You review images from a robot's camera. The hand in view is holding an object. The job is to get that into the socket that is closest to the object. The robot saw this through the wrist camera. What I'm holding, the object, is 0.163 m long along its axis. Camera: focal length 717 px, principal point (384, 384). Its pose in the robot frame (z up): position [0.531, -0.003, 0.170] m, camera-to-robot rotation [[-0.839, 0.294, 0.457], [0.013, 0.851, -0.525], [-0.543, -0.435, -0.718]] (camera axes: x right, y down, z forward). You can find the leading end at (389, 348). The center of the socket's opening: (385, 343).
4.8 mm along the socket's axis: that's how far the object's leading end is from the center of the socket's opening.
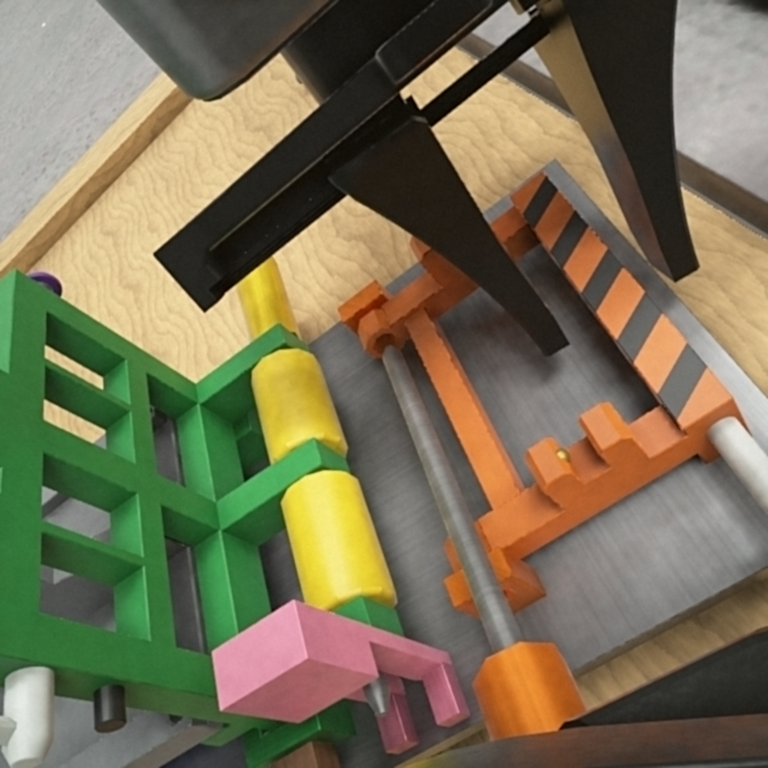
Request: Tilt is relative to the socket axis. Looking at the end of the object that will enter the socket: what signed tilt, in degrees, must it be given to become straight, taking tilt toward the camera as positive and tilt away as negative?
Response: 15°

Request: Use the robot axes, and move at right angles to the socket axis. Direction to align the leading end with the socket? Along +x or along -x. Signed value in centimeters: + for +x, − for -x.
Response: 0.1

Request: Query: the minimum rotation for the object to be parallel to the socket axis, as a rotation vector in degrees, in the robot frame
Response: [-14, -5, -4]

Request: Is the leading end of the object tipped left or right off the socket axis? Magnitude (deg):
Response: right, 1 degree

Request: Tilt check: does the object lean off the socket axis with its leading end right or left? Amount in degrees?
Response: right, 1 degree

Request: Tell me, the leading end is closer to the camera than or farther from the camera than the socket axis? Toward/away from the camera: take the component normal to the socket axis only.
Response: closer

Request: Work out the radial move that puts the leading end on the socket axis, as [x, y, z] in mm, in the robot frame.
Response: [0.9, 0.3, -2.2]

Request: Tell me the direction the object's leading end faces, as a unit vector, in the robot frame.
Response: [0.38, -0.89, -0.25]
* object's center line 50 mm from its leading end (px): (428, 447)
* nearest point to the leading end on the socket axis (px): (390, 353)
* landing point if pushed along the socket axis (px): (384, 338)
